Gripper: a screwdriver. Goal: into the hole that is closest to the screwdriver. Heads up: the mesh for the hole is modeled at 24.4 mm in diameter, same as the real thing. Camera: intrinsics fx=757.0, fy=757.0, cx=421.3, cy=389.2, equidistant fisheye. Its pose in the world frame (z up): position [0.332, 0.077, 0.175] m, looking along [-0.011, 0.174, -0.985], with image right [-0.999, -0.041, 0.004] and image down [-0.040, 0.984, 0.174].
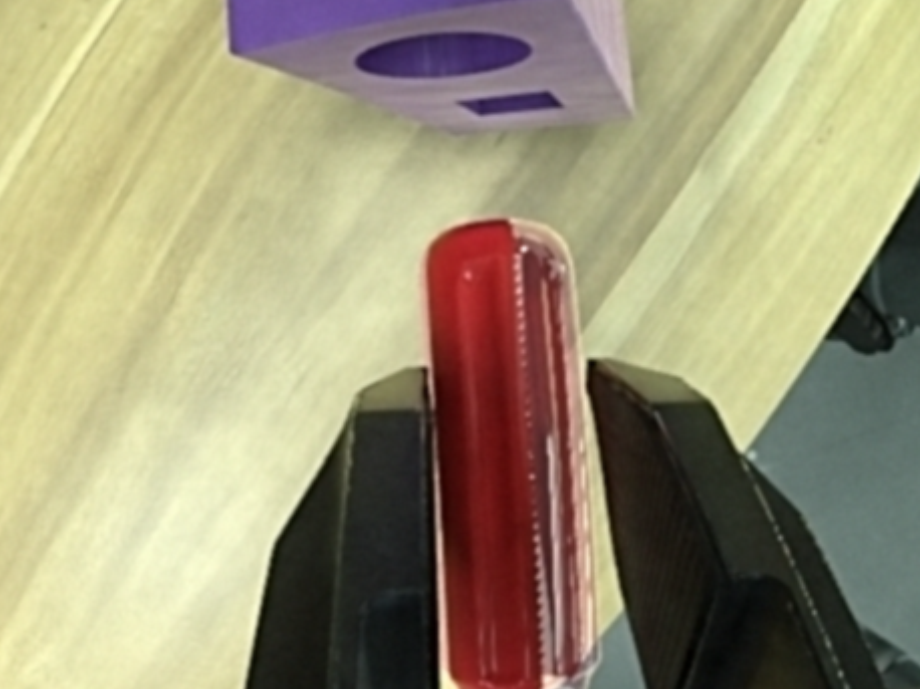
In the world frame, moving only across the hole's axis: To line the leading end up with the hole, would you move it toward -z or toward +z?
+z

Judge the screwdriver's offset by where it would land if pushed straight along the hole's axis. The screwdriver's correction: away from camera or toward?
Toward the camera.

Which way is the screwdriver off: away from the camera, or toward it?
away

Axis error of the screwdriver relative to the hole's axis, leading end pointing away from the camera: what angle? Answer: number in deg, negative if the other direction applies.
17

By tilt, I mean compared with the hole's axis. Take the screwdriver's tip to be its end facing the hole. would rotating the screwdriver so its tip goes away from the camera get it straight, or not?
no

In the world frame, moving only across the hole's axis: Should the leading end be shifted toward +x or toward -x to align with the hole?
+x

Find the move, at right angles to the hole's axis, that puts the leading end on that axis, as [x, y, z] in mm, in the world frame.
[5.5, 0.6, 7.5]

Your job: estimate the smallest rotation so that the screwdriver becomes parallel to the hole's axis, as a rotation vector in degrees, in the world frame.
[-17, -2, 1]

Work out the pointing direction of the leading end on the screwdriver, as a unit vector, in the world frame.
[0.09, -0.95, -0.29]
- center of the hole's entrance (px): (443, 57)
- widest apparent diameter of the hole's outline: 179 px
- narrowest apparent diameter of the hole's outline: 45 px
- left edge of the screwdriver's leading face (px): (428, 237)
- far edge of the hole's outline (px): (447, 77)
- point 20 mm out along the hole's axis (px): (454, 199)
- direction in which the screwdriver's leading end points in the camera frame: [-0.06, -0.99, 0.12]
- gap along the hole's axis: 0.0247 m
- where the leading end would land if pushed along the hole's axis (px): (479, 68)
